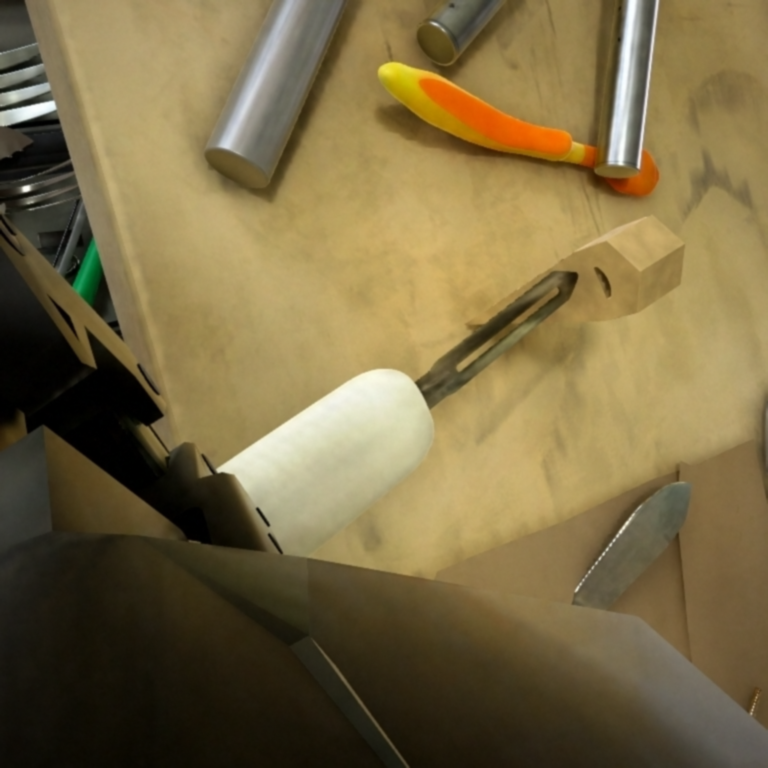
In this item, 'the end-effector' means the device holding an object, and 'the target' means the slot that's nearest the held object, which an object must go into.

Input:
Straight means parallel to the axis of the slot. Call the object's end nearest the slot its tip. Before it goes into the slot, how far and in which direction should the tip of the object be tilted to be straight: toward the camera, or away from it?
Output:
5° away from the camera
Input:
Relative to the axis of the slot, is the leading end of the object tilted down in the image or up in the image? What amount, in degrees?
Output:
5 degrees up
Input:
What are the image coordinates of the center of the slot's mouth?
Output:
[604, 282]
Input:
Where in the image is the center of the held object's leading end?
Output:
[577, 274]
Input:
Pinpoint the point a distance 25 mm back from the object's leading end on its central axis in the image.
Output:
[522, 314]
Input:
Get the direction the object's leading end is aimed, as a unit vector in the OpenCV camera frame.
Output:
[0.73, -0.52, 0.45]
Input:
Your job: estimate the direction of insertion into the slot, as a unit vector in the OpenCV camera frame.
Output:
[0.74, -0.43, 0.52]
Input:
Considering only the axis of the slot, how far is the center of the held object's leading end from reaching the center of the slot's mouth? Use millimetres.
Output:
6.9 mm
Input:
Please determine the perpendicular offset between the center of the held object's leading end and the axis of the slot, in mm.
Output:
6.3
